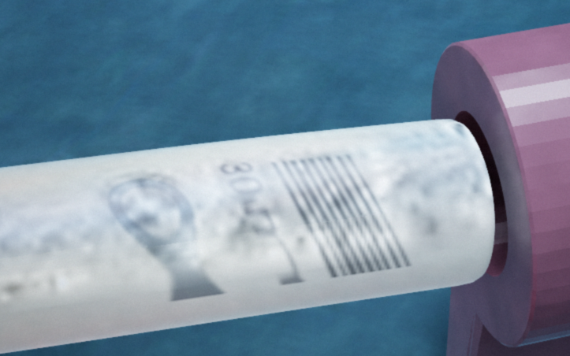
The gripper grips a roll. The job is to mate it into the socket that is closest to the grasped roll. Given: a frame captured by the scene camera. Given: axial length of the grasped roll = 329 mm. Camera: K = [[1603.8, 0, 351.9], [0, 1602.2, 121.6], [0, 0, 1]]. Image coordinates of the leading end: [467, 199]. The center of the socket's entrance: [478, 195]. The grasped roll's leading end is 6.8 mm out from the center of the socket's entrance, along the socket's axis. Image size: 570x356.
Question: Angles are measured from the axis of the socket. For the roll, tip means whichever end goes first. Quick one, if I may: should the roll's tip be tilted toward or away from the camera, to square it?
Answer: Toward
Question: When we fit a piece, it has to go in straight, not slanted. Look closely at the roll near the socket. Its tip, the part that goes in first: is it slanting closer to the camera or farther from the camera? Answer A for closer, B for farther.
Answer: B
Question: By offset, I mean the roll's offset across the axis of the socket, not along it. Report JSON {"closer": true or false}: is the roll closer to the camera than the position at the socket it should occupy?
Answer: {"closer": true}
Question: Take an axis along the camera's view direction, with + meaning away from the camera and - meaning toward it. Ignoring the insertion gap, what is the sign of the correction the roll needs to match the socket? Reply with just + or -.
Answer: +
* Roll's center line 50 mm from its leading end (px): [238, 228]
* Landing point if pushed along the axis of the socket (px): [497, 194]
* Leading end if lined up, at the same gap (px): [448, 200]
